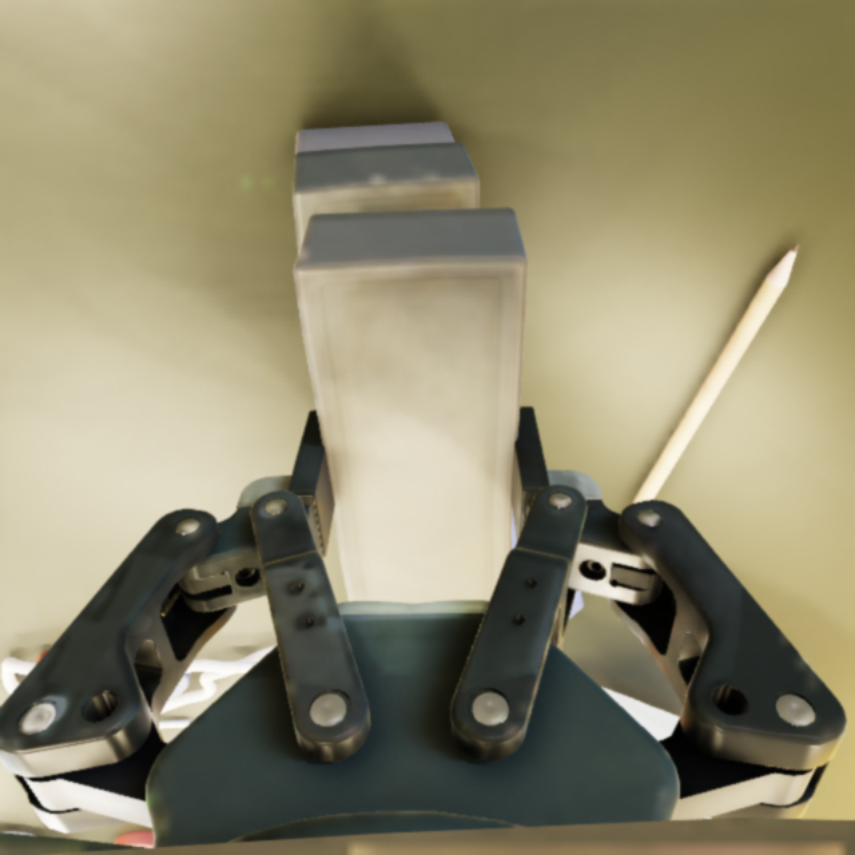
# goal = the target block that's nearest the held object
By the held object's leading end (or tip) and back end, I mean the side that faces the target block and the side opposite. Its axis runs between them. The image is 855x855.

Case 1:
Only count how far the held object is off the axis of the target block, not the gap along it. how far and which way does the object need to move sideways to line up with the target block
5 mm left
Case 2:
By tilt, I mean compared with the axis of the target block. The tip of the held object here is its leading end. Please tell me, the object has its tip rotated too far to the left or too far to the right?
Too far to the right.
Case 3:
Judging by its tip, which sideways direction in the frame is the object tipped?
Right
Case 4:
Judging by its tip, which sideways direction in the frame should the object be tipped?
Left
